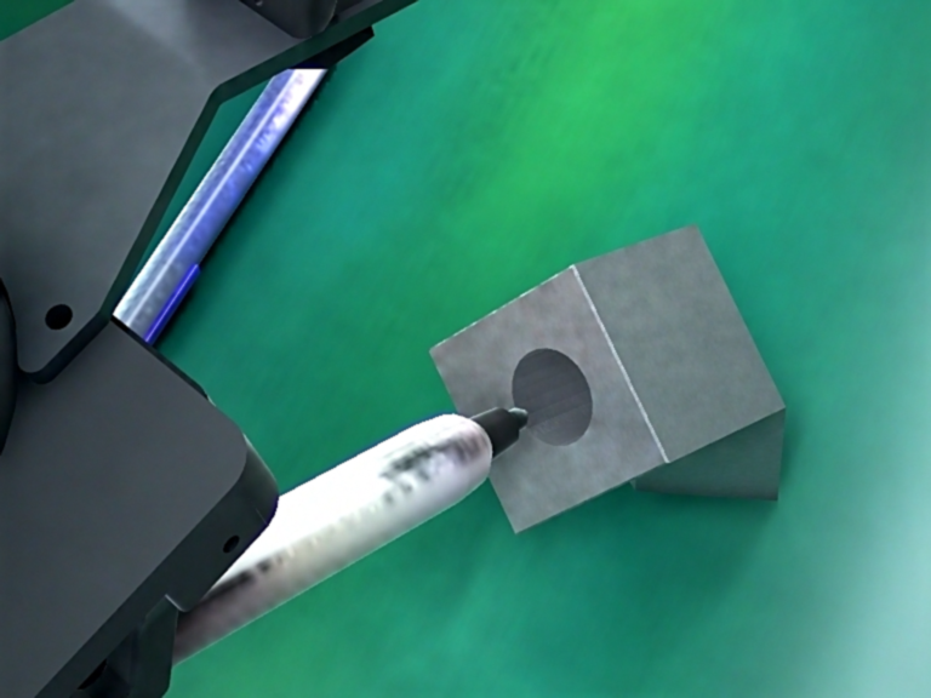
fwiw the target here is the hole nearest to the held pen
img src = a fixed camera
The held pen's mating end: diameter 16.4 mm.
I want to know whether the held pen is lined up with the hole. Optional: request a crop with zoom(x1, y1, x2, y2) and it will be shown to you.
zoom(270, 290, 620, 640)
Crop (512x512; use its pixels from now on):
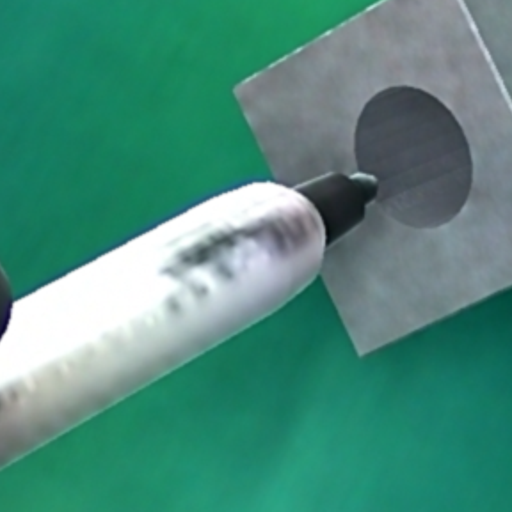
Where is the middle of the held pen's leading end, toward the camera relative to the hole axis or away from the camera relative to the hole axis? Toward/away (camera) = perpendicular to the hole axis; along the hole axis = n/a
away
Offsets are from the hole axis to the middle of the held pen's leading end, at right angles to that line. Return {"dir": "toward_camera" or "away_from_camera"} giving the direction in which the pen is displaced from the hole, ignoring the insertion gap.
{"dir": "away_from_camera"}
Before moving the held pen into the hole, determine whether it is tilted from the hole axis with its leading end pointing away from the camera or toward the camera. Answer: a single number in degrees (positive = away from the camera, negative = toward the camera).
-5
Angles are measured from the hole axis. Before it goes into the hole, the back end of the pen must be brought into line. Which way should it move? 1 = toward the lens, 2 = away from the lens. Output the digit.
1
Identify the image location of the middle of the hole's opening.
(412, 157)
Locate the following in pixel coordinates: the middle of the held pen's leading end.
(373, 183)
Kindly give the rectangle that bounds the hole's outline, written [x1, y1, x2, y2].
[354, 85, 472, 228]
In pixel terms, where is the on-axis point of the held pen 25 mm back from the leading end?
(247, 252)
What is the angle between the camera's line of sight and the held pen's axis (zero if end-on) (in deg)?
47
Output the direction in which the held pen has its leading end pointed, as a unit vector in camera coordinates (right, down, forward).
[0.66, -0.33, 0.68]
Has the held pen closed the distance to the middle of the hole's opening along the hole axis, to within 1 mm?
no
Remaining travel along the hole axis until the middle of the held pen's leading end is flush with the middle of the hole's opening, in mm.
6.6 mm
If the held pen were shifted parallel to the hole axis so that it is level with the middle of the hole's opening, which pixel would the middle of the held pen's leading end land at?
(403, 170)
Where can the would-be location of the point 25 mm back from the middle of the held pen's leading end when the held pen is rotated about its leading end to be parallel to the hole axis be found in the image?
(251, 233)
